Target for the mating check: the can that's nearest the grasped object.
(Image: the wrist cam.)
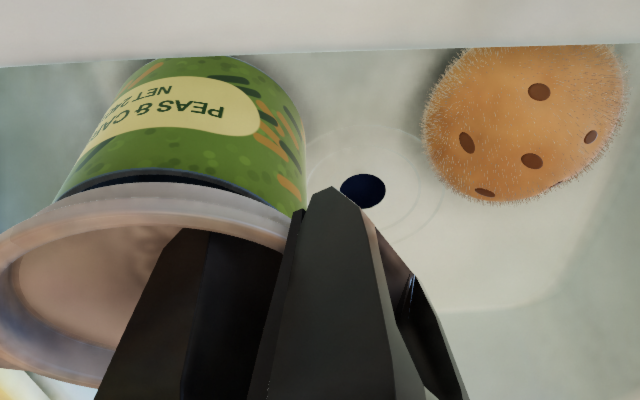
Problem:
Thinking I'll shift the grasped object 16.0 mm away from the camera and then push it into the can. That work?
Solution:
Not yet. Tilt the grasped object's rear end 5° left and 4° towards the camera, pivoting on its leading end. Then make that move, and guide it straight in.
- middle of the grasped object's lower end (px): [176, 285]
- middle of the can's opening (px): [179, 270]
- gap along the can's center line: 16.2 mm
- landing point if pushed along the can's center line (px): [191, 226]
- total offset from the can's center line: 16.0 mm
